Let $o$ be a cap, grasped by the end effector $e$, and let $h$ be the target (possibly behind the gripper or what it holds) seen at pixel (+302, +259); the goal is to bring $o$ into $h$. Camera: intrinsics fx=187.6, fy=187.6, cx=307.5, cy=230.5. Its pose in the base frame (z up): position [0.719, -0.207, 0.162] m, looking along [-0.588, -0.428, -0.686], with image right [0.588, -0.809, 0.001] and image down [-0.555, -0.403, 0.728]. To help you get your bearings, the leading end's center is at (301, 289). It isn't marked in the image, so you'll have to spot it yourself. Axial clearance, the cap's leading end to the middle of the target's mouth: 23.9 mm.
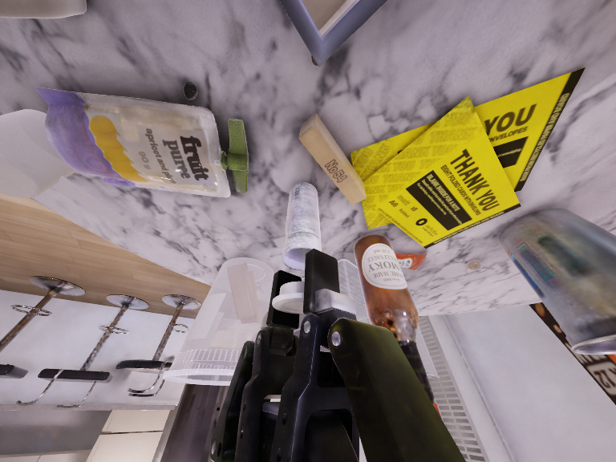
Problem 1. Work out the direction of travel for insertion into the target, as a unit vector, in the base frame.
[0.00, 0.00, -1.00]

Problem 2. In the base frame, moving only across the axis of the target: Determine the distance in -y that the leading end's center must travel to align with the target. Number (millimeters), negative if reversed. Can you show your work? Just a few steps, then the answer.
Move right ≈ 0.0 mm, along [0.56, -0.83, 0.00]
Move away from the camera ≈ 0.6 mm, along [-0.83, -0.56, 0.00]
y: 0.0 × -0.83 + 0.6 × -0.56 = -0.3 mm
=> +0.3

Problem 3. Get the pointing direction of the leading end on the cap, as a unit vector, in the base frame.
[0.09, 0.05, -0.99]

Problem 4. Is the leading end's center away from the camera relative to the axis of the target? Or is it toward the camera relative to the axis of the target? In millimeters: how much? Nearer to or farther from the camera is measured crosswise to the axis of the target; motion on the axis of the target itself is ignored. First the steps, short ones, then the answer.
Leading end at (301, 289), target at (302, 259)
Gap along the axis ≈ 23.9 mm
Pushed straight in, it lands at (302, 259)
Its miss has a component of 0.5 px toward the camera
Scale that way ≈ 0.78 px/mm
Offset = 0.5 / 0.78 = 0.6 mm
=> toward, 0.6 mm

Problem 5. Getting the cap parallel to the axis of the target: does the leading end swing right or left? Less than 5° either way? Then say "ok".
ok

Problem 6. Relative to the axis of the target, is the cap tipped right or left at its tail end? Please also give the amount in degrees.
0°

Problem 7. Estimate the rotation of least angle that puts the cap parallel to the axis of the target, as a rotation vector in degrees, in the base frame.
[-3, 5, 0]

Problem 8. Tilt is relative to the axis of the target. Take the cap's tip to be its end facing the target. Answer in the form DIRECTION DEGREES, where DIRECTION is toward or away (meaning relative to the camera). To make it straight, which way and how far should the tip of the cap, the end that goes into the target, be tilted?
away 6

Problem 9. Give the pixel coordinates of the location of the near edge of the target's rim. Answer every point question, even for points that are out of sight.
(302, 247)

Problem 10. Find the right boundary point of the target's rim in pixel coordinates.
(320, 259)

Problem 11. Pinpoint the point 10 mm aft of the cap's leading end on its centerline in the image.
(300, 305)

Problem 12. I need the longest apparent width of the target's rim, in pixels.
38 px

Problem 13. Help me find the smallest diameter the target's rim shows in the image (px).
22 px

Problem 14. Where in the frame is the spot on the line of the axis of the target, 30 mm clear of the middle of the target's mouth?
(301, 299)

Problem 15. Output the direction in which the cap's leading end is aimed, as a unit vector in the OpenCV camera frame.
[0.01, -0.80, 0.61]
